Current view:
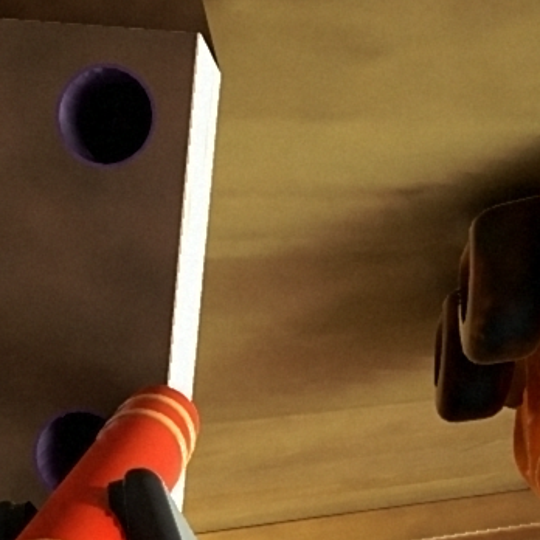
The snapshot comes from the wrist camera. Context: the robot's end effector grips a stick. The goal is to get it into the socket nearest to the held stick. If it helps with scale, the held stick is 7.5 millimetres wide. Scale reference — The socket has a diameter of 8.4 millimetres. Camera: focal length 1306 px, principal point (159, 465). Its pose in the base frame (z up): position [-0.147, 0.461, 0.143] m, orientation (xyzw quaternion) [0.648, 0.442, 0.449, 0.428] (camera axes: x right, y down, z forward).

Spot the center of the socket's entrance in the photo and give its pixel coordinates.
(80, 456)
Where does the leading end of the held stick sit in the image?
(161, 420)
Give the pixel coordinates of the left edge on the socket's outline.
(36, 455)
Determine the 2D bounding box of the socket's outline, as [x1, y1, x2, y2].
[36, 411, 124, 499]
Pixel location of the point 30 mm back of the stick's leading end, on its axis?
(109, 504)
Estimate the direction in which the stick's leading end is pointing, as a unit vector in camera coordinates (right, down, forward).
[0.12, -0.23, 0.97]
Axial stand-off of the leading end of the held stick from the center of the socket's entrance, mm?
Can't tell exactly from nearly end-on: probably 0 to 12 mm. A look from the side would settle it.
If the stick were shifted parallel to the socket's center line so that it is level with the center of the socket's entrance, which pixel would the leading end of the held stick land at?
(163, 417)
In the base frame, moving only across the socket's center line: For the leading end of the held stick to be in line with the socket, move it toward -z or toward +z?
+z
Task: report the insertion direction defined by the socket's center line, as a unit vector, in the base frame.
[0.92, -0.01, -0.38]
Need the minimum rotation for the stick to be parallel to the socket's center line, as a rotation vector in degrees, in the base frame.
[-1, -2, -2]
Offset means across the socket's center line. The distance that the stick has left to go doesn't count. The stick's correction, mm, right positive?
-7.9 mm
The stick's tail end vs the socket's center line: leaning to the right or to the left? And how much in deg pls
left, 1°
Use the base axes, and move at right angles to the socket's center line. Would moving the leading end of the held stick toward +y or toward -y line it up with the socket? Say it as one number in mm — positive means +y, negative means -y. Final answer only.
-8.6
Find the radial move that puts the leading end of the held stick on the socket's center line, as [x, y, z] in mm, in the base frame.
[0.5, -8.6, 1.5]
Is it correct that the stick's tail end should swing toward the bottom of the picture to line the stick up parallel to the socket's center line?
no
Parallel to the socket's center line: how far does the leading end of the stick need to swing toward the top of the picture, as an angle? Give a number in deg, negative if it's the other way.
-3
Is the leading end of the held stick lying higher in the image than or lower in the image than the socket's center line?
higher
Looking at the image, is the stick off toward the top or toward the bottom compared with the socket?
It's off toward the top of the image.
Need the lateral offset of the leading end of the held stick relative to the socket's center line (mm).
8.8 mm
